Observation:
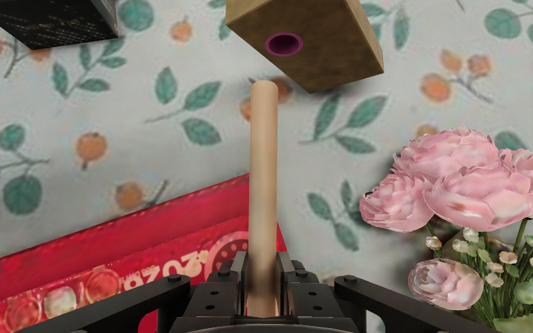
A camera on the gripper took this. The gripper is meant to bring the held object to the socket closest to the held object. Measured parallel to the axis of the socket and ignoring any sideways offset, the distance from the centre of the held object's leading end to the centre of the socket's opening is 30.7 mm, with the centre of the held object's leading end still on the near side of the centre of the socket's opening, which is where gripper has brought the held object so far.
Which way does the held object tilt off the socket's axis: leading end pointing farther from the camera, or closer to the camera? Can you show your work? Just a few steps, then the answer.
If it were straight, the held object would be seen about 62° from end-on
It's seen about 69° from end-on
Its tail end leans 69 - 62 = 7° farther from the camera, so its leading end points closer to the camera
Answer: closer
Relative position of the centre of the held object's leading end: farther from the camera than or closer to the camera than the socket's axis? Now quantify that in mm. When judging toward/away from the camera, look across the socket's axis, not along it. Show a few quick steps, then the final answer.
Leading end at [264, 82], socket at [283, 45]
Gap along the axis ≈ 30.7 mm
Pushed straight in, it lands at [264, 34]
Its miss has a component of 11.4 px closer to the camera
Scale that way ≈ 1.07 px/mm
Offset = 11.4 / 1.07 = 10.7 mm
Answer: 10.7 mm closer
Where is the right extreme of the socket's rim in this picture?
[299, 44]
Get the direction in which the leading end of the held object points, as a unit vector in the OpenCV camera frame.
[0.01, -1.00, 0.06]
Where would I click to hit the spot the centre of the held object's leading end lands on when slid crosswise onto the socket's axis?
[284, 90]
